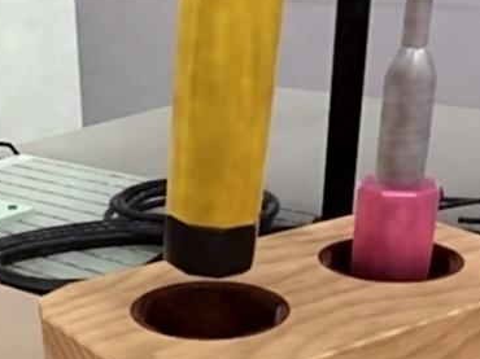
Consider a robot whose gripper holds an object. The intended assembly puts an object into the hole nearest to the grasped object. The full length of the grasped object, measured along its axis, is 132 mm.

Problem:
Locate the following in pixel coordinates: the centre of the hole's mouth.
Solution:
(209, 308)
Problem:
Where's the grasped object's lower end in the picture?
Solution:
(208, 264)
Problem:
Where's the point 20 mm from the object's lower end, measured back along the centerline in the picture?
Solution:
(221, 123)
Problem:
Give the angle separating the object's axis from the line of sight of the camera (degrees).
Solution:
70°
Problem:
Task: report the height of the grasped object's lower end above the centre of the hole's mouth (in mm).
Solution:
7.0 mm
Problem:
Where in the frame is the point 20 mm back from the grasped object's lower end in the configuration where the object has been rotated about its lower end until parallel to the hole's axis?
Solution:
(209, 122)
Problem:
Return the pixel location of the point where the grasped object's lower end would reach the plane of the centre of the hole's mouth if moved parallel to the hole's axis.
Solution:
(208, 308)
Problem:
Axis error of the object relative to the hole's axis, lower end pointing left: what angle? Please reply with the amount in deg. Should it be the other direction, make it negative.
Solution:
5
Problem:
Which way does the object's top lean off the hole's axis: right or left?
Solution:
Right
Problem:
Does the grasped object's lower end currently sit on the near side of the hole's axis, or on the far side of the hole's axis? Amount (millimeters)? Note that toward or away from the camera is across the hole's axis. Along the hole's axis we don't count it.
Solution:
Near side, 0.1 mm
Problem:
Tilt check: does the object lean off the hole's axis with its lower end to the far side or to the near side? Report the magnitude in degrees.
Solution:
Far side, 1°
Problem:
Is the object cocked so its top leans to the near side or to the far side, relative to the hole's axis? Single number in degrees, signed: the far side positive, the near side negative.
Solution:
-1
